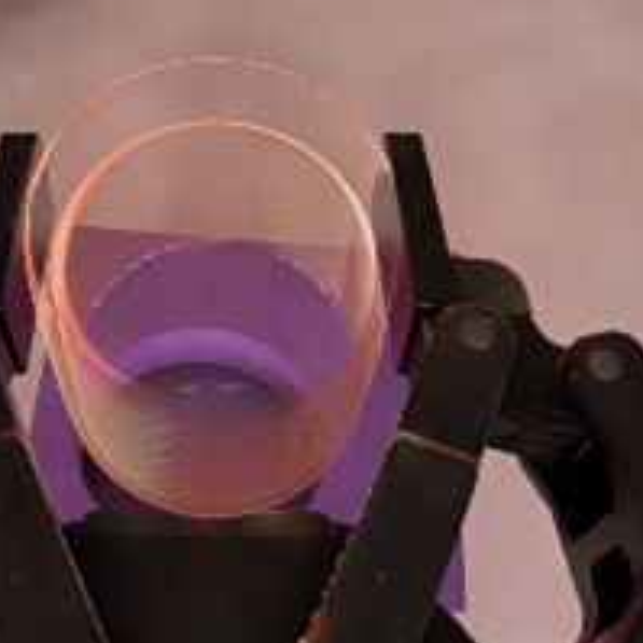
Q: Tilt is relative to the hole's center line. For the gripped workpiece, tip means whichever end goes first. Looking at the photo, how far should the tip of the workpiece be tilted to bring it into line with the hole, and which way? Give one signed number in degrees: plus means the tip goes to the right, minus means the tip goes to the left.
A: -2°
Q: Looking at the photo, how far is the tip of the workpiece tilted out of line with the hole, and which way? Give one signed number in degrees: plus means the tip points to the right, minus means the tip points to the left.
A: 2°
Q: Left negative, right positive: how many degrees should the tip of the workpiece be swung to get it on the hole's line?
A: -2°
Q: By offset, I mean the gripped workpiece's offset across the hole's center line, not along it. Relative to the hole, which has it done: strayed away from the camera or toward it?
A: toward
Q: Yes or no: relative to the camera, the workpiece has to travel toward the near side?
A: No
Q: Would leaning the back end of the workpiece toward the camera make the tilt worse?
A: Yes
